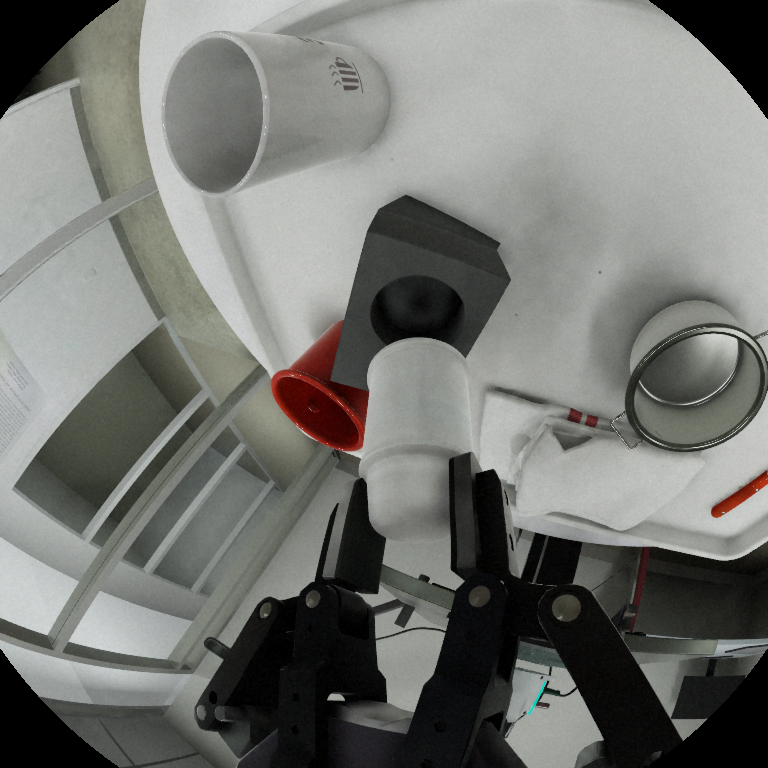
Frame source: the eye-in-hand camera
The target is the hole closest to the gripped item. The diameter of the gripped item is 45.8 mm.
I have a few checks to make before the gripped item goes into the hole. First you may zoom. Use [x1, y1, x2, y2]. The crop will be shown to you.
[170, 150, 640, 620]
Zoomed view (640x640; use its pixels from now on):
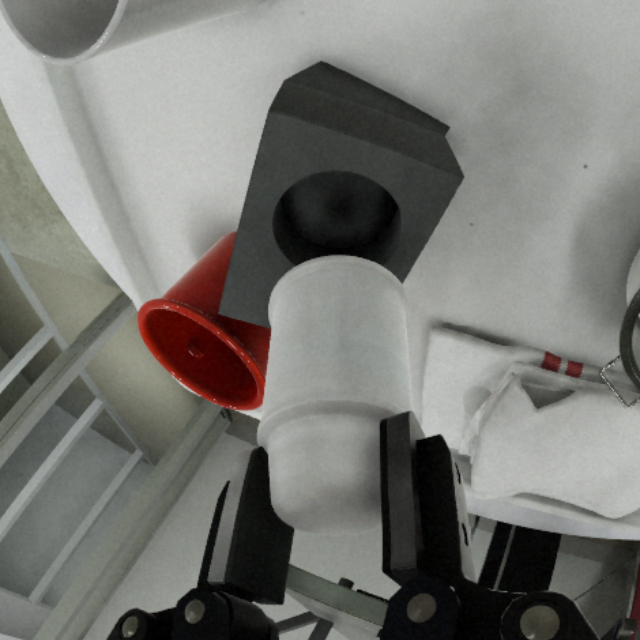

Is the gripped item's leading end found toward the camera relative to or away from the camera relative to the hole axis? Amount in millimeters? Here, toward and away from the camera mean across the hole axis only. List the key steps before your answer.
Leading end at (339, 312), hole at (337, 229)
Gap along the axis ≈ 32.2 mm
Pushed straight in, it lands at (342, 253)
Its miss has a component of 23.4 px away from the camera
Scale that way ≈ 2.19 px/mm
Offset = 23.4 / 2.19 = 10.7 mm
Answer: Away, 10.7 mm

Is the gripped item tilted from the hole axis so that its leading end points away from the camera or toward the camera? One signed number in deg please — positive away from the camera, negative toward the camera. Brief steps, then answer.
If it were straight, the gripped item would be seen about 45° from end-on
It's seen about 42° from end-on
Its tail end leans 45 - 42 = 3° toward the camera, so its leading end points away from the camera
Answer: 3

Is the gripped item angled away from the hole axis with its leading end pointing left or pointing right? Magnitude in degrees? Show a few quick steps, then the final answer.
Leading end at (339, 312)
50 mm back along its center line: (336, 448)
If it were straight, that would be at (330, 452)
The difference has a component of 5.6 px right
At about 4.0 px/mm, that's 5.6 / 4.0 = 1.4 mm
Its tail end leans asin(1.4 / 50) = 2° that way, so its leading end points left
Answer: Left, 2°

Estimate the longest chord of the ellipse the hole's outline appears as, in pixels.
130 px

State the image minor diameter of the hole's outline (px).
108 px

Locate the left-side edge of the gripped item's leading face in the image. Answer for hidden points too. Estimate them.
(269, 309)

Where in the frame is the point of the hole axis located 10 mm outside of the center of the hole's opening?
(336, 245)

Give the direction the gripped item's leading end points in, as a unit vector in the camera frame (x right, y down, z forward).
[0.09, -0.68, 0.73]

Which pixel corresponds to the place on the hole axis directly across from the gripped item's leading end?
(333, 287)
